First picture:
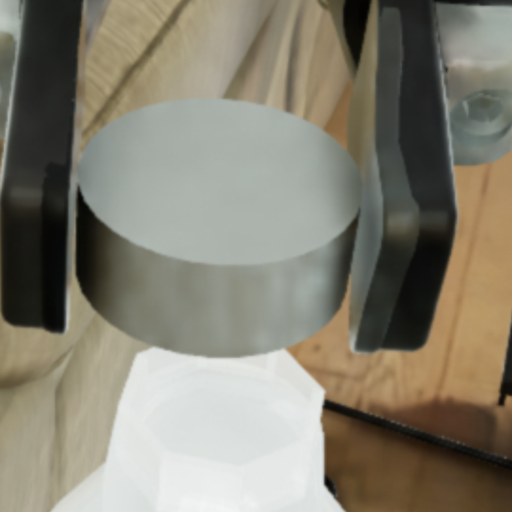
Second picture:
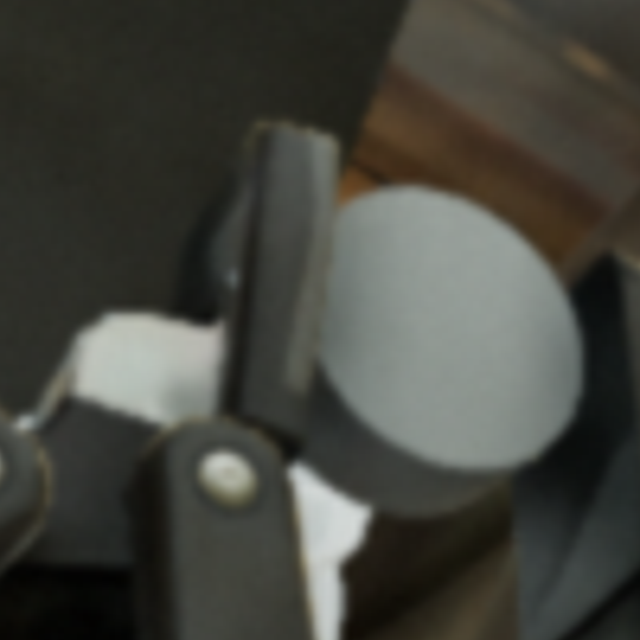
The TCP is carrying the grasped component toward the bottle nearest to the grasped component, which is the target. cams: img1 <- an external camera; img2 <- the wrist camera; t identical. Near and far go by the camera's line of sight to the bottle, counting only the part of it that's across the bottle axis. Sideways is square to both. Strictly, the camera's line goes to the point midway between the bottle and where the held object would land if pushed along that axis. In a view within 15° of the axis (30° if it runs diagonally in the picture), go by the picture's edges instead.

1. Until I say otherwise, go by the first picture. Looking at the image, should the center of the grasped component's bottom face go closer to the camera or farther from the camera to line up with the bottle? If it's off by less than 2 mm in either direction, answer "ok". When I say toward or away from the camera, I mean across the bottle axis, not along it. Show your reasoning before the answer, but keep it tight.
The first picture: leading end at (210, 266), bottle at (221, 398)
The second picture: leading end at (390, 377), bottle at (277, 464)
Let g be the gap along the axis, d the offset away from the first picture's camera, and s the offset to the right in the first picture
s ≈ -2.6 mm
In the first picture it looks 14.0 mm out along the axis: 0.72 g + 0.69 d + 0.01 s = 14.0
In the second picture it looks 13.9 mm out along the axis: 0.56 g - 0.72 d - 0.41 s = 13.9
Solving: g = 20.9 mm, d = -1.5 mm
Answer: ok
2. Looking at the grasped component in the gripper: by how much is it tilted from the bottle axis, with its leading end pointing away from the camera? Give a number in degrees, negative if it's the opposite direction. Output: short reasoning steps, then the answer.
Leading end at (210, 266)
10 mm back along its center line: (218, 191)
If it were straight, that would be at (217, 192)
The difference has a component of 1.0 px farther from the camera
At about 5.76 px/mm, that's 1.0 / 5.76 = 0.2 mm
Its tail end leans asin(0.2 / 10) = 1° that way, so its leading end points closer to the camera
Answer: -1
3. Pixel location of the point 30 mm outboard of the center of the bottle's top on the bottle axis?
(242, 194)
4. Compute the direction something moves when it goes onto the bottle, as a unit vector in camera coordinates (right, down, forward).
[-0.01, 0.75, 0.66]
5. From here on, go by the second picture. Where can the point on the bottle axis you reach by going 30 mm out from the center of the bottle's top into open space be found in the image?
(407, 339)
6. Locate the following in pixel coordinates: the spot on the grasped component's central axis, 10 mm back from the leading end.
(437, 332)
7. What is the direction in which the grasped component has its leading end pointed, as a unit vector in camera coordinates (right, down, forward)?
[-0.44, 0.59, 0.68]
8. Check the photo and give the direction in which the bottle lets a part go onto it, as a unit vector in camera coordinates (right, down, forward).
[-0.45, 0.60, 0.66]
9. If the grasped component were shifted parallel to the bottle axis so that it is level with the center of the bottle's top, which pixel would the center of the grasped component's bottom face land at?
(301, 461)
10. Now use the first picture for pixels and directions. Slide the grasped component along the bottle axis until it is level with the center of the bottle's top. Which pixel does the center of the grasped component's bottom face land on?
(198, 405)
